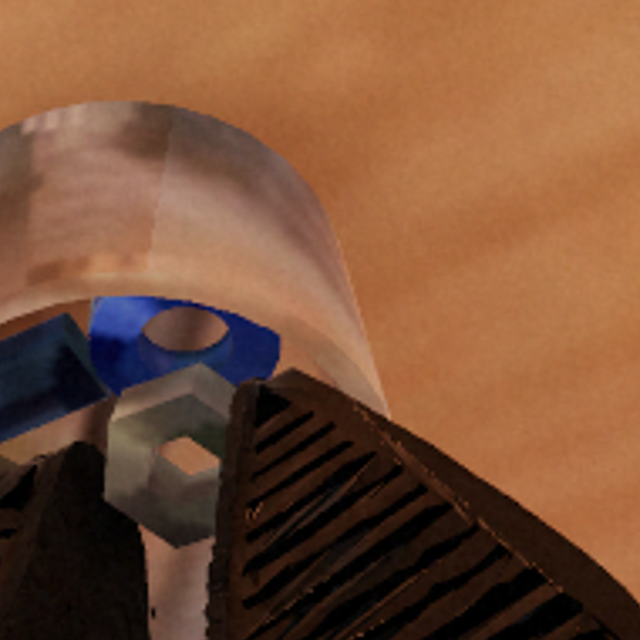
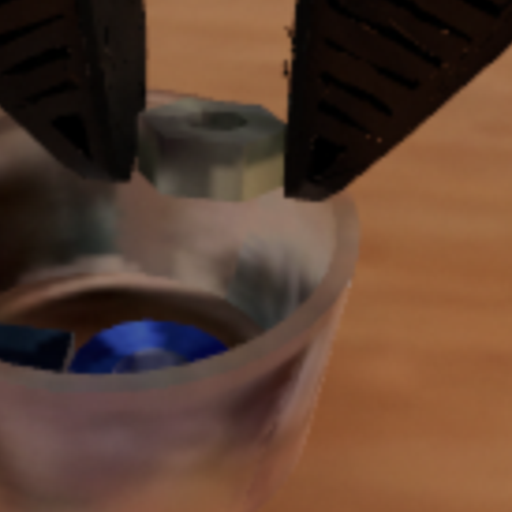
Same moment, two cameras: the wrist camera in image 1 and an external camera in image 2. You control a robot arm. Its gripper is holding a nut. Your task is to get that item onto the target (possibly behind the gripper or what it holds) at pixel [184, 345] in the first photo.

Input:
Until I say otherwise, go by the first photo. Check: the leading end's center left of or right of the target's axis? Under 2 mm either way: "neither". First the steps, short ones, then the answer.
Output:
Leading end at (193, 440), target at (184, 345)
Gap along the axis ≈ 18.9 mm
Pushed straight on, it lands at (194, 284)
Its miss has a component of 9.6 px right
Scale that way ≈ 12.29 px/mm
Offset = 9.6 / 12.29 = 0.8 mm
Answer: neither

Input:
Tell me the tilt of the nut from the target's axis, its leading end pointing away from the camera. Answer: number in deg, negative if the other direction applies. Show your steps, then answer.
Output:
If it were straight, the nut would be seen about 42° from end-on
It's seen about 29° from end-on
Its tail end leans 42 - 29 = 13° closer to the camera, so its leading end points farther from the camera
Answer: 13

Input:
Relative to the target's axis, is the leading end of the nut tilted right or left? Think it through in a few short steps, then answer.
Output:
Leading end at (193, 440)
10 mm back along its center line: (171, 506)
If it were straight, that would be at (192, 534)
The difference has a component of 21.7 px left
At about 14.19 px/mm, that's 21.7 / 14.19 = 1.5 mm
Its tail end leans asin(1.5 / 10) = 9° that way, so its leading end points right
Answer: Right

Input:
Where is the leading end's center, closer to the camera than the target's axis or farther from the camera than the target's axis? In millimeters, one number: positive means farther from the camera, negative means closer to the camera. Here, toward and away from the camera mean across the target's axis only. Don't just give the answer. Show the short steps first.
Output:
The first photo: leading end at (193, 440), target at (184, 345)
The second photo: leading end at (211, 177), target at (155, 377)
Let g be the gap along the axis, d the offset away from the first photo's camera, and s the offset to the right in the first photo
s ≈ 0.8 mm
In the first photo it looks 7.0 mm out along the axis: 0.63 g + 0.77 d = 7.0
In the second photo it looks 17.1 mm out along the axis: 0.74 g - 0.54 d - 0.4 s = 17.1
Solving: g = 18.9 mm, d = -6.4 mm
Answer: -6.4
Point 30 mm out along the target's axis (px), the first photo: (181, 608)
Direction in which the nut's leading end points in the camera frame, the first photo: [0.17, -0.48, 0.86]
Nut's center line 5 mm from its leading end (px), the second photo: (214, 120)
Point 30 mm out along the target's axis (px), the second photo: (161, 93)
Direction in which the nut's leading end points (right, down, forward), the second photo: [-0.06, 0.89, 0.44]
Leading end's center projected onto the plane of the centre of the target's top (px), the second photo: (203, 344)

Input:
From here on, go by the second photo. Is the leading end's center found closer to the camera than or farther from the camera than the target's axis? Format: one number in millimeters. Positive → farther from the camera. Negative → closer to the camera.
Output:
4.7
